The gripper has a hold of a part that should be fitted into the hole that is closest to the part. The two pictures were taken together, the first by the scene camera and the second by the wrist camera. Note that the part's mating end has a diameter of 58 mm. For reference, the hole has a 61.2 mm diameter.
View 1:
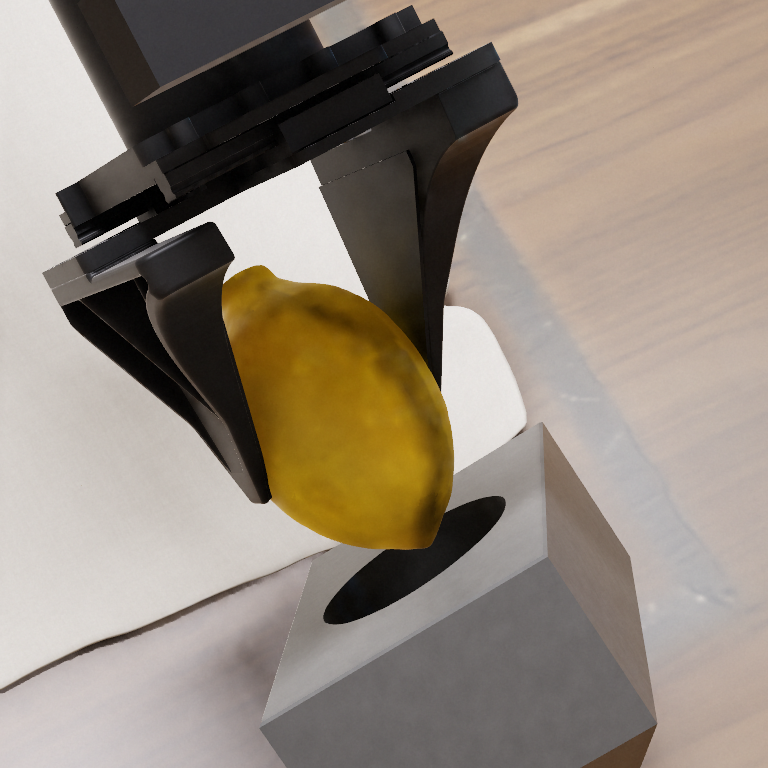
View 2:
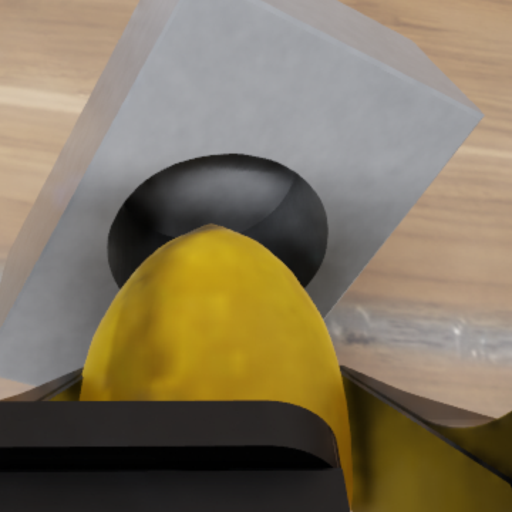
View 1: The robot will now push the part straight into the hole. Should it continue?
Not yet. Swing the part's back end 24 degrees towards the camera, pivoting on its leading end. Shift the part 5.5 mm left and 8.8 mm away from the camera. Then slide it straight in.
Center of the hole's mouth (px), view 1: (413, 559)
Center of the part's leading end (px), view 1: (429, 546)
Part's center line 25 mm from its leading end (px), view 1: (378, 474)
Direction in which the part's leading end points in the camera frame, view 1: [0.56, 0.79, -0.25]
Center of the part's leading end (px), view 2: (211, 225)
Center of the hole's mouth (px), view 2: (220, 247)
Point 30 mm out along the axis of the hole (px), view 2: (234, 332)
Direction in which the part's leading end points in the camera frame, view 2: [-0.02, -0.76, 0.64]
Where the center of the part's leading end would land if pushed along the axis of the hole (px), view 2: (210, 218)
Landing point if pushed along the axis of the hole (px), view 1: (434, 554)
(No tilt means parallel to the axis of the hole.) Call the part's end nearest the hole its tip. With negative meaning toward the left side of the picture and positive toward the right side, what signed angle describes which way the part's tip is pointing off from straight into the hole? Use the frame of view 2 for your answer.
+8°
